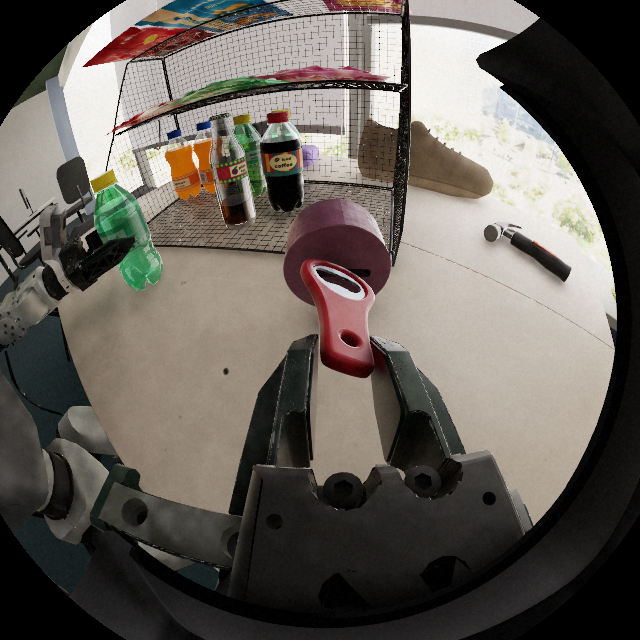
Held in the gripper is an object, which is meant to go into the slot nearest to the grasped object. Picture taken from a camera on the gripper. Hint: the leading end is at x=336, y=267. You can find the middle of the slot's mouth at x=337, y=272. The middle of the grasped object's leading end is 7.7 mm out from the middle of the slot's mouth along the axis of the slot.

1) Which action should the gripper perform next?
Swing the object's back end 17° farther from the camera, pivoting on its leading end. Turn it 23° counterclockwise, as seen from its back end. Move the object 0.0106 m farther from the camera. Then slide it straight in.
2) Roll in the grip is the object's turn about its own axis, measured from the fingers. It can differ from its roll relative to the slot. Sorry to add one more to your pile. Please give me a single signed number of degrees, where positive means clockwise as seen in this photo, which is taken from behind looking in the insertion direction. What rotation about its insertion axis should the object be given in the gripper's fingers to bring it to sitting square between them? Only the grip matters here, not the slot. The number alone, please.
-25
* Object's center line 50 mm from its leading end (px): x=341, y=303
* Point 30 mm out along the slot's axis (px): x=340, y=302
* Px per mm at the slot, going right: 1.4
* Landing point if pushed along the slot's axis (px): x=335, y=261
